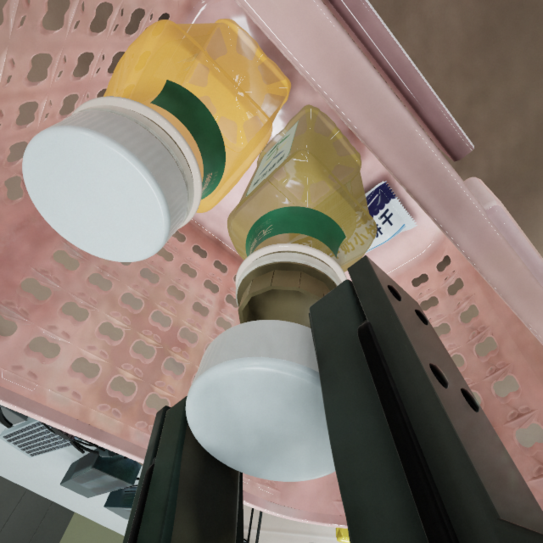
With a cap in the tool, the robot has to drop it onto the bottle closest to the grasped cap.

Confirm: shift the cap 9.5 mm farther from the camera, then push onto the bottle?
Not yet. Swing the cap's tail end 12 deg farther from the camera, pivoting on its leading end. Then make that move, and push it straight on.
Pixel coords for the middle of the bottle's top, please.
(286, 322)
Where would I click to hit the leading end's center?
(277, 383)
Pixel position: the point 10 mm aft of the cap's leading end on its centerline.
(271, 419)
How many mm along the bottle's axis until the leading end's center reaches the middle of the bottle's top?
27.9 mm
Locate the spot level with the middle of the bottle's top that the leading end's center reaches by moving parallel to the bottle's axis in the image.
(288, 303)
